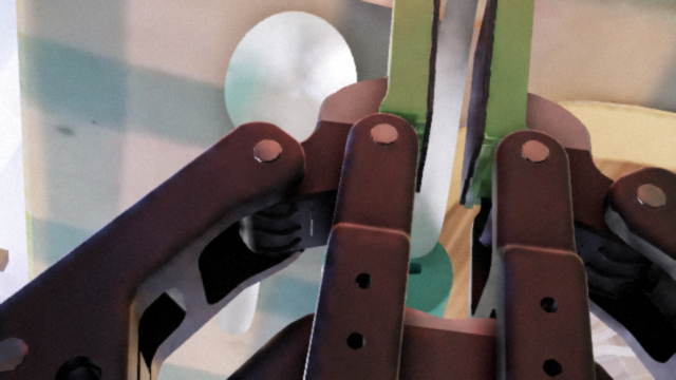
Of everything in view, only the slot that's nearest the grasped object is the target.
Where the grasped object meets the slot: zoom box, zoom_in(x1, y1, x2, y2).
zoom_in(320, 60, 560, 300)
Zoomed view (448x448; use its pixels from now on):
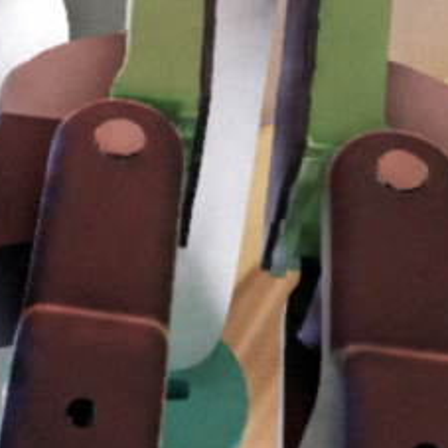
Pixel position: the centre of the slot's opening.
[127, 385]
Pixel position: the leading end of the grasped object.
[163, 367]
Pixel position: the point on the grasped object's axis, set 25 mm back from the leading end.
[183, 270]
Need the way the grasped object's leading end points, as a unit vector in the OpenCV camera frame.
[-0.05, 0.63, 0.77]
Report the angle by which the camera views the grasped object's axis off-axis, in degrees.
35°
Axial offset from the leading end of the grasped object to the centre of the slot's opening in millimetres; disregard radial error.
1.1 mm
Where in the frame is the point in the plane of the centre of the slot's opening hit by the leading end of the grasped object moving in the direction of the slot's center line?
[162, 372]
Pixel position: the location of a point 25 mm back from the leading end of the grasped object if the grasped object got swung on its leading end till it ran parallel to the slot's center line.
[185, 259]
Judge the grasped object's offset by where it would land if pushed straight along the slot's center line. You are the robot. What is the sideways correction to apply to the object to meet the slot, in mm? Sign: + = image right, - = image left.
-5.0 mm
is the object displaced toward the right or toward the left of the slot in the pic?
toward the right
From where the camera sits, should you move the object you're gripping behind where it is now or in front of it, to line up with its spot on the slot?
In front
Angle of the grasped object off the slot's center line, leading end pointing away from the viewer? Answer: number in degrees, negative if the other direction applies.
5
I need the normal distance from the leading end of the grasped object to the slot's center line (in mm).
6.4 mm
